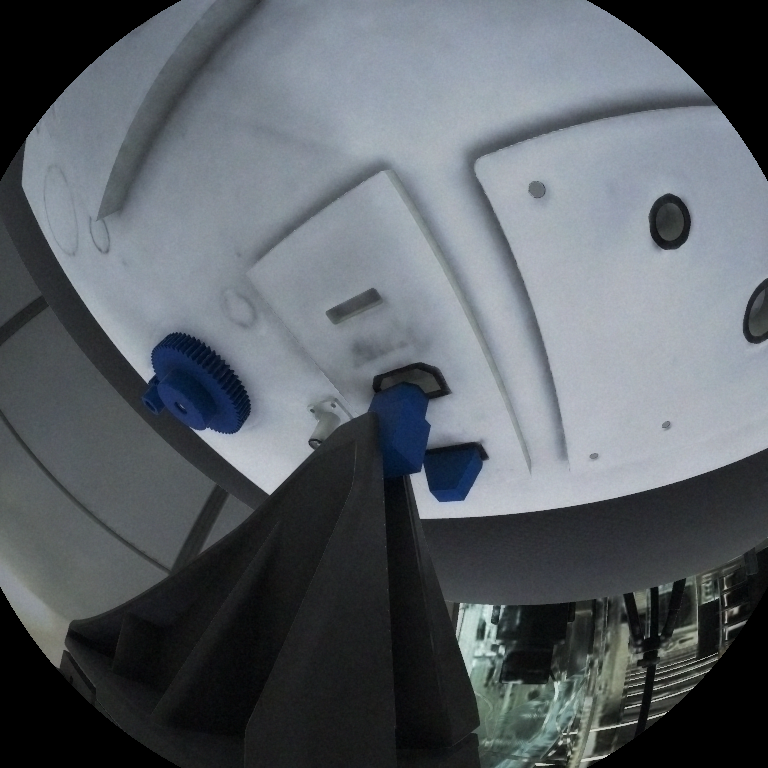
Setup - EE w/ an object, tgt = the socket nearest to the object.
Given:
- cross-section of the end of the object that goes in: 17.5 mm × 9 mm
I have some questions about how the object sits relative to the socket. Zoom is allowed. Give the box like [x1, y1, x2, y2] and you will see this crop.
[350, 350, 470, 470]
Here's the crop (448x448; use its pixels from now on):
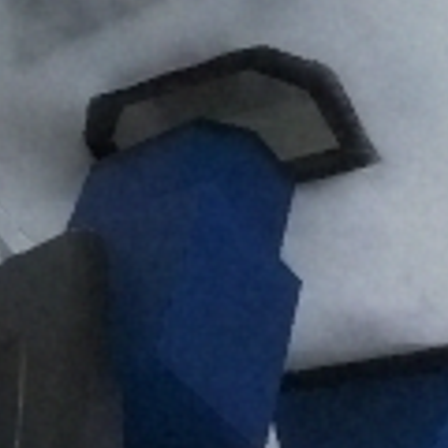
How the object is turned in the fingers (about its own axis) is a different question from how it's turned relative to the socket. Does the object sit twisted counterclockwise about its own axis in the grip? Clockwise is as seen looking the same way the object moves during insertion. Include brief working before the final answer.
Across its leading end, its midline runs from x=143, y=140 to x=211, y=212
Square in the fingers, that would run from x=151, y=137 to x=203, y=214
So it's rolled about 10° counterclockwise
Answer: yes
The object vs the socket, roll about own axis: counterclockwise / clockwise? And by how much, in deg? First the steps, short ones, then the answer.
Across its leading end, its midline runs from x=143, y=140 to x=211, y=212
Matched to the socket, that would run from x=150, y=138 to x=204, y=214
So it's rolled about 8° counterclockwise
Answer: counterclockwise, 8°
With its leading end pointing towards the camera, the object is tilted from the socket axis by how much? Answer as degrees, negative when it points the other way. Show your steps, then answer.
Leading end at x=178, y=177
10 mm back along its center line: x=147, y=270
If it were straight, that would be at x=147, y=270
The difference has a component of 0.3 px towards the camera
At about 8.1 px/mm, that's 0.3 / 8.1 = 0.0 mm
Its back end leans asin(0.0 / 10) = 0° that way
Answer: 0
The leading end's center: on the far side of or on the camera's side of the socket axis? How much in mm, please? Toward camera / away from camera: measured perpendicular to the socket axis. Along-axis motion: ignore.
far side, 3.5 mm
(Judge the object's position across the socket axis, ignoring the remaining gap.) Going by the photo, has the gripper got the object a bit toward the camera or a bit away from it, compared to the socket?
A bit away from the camera, 3.5 mm.
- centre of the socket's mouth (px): x=213, y=133
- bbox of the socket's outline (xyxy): [112, 72, 336, 198]
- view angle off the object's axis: 47°
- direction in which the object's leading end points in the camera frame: [0.26, -0.67, 0.70]
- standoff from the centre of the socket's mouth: 2.4 mm
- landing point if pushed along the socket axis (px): x=185, y=156
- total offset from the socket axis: 3.9 mm
